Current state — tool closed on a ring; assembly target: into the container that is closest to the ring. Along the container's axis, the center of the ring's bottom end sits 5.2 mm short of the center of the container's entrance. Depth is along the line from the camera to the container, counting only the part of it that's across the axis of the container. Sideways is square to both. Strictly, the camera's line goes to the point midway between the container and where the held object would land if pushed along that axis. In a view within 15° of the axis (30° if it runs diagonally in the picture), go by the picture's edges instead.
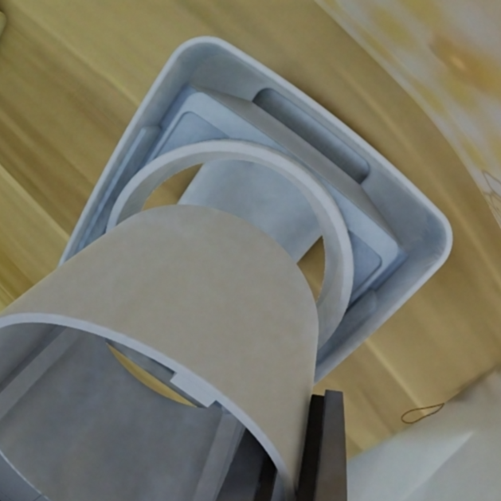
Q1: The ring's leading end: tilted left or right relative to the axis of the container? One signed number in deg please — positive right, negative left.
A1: 0
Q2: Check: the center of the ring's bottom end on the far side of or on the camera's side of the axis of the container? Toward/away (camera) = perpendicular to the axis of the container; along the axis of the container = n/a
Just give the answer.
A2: Far side
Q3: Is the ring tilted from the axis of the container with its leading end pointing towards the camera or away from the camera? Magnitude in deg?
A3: Towards, 4 deg
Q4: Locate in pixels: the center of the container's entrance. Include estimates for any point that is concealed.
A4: (226, 267)
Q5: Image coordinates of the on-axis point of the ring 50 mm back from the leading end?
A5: (129, 434)
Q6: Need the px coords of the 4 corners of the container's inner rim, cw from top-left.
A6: (194, 29), (459, 239), (246, 436), (48, 295)
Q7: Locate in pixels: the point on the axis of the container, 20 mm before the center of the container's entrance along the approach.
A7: (211, 294)
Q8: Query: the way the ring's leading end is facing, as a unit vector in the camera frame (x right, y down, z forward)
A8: [0.27, -0.49, 0.82]
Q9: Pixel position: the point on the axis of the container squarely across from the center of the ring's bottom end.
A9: (223, 273)
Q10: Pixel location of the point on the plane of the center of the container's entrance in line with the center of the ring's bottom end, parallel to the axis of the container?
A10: (197, 317)
